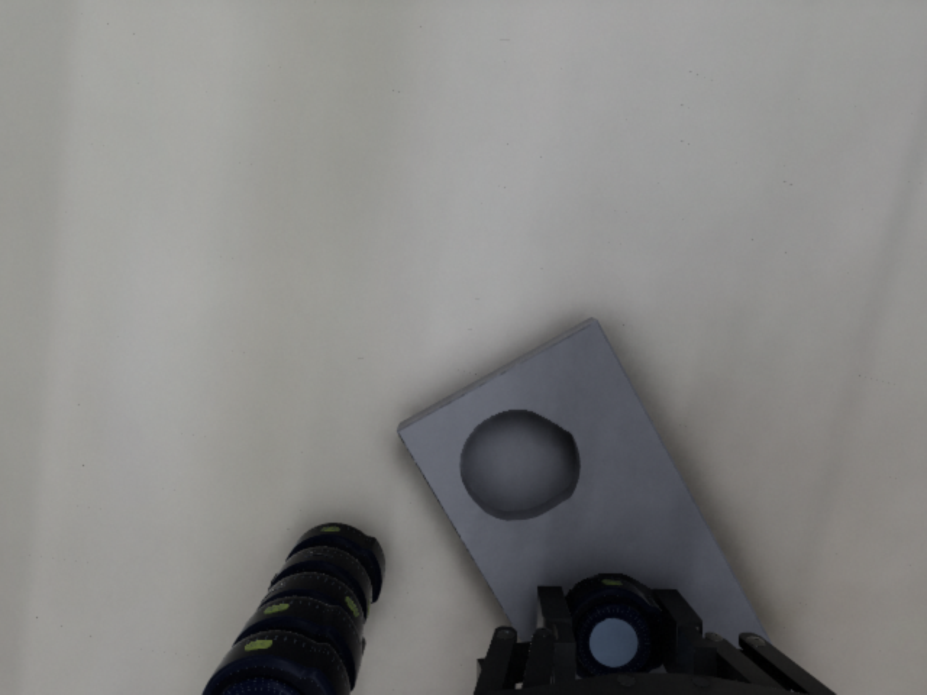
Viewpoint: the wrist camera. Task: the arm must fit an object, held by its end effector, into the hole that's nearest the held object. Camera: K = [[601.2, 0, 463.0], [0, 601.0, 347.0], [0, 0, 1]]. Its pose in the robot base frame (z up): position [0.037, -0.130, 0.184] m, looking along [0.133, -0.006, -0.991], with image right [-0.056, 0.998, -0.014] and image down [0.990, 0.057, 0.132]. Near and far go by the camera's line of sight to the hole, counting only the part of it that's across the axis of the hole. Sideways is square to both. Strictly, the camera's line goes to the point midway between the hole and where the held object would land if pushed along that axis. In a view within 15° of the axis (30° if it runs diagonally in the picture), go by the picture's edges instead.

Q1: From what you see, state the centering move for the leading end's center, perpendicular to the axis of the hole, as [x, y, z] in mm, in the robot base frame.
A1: [2.5, 2.2, 0.0]

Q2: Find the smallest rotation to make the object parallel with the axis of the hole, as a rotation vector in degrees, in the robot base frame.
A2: [-1, 8, 0]

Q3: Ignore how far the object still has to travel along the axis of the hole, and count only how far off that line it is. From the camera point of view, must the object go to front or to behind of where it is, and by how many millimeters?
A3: To behind, 3 mm

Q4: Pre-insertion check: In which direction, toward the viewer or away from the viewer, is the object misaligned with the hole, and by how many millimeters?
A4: Toward the viewer, 3 mm

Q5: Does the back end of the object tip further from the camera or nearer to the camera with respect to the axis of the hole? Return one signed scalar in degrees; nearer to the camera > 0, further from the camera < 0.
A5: 7

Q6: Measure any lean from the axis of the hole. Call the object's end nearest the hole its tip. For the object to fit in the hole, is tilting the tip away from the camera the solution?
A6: No

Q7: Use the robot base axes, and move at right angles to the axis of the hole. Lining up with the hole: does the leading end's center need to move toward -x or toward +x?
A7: +x

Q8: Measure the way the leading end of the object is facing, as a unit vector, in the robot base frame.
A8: [0.14, 0.01, -0.99]
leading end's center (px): x=607, y=623
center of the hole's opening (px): x=611, y=625
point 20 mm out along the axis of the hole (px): x=628, y=667
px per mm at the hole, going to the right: 3.2
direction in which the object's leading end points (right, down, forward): [0.02, 0.00, 1.00]
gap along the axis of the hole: 3 mm
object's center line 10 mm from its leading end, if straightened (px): x=615, y=643
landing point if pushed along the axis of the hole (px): x=605, y=617
